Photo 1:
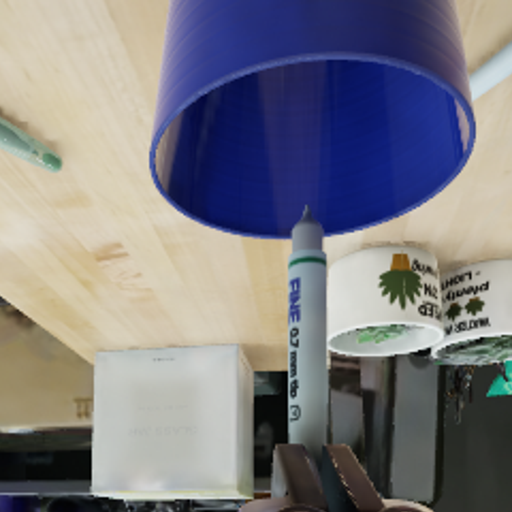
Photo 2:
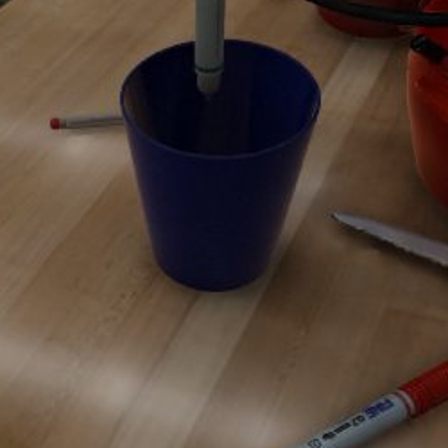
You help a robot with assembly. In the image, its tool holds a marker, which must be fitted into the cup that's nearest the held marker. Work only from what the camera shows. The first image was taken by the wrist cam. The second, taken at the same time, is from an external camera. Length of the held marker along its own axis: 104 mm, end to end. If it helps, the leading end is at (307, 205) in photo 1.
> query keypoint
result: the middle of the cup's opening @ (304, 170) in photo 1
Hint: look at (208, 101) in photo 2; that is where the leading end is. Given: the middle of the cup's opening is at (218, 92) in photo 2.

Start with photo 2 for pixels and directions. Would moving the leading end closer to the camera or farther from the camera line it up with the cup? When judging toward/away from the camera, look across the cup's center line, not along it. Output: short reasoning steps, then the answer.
Photo 2: leading end at (208, 101), cup at (218, 92)
Photo 1: leading end at (307, 205), cup at (304, 170)
Let g be the gap along the axis, d the offset away from photo 2's camera, and s the offset to the right in photo 2
s ≈ -4.2 mm
In photo 2 it looks -3.5 mm out along the axis: 0.81 g + 0.59 d + 0.01 s = -3.5
In photo 1 it looks 9.0 mm out along the axis: 0.86 g - 0.46 d - 0.2 s = 9.0
Solving: g = 3.7 mm, d = -10.9 mm
Answer: farther
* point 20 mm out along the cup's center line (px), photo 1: (305, 243)
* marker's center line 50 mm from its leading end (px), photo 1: (308, 381)
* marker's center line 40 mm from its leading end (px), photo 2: (210, 10)
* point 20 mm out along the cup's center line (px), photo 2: (220, 50)
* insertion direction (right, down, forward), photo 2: [0.07, 0.70, 0.71]
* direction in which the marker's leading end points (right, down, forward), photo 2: [0.07, 0.70, 0.71]
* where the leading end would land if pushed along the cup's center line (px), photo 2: (207, 108)
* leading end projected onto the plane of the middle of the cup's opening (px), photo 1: (307, 192)
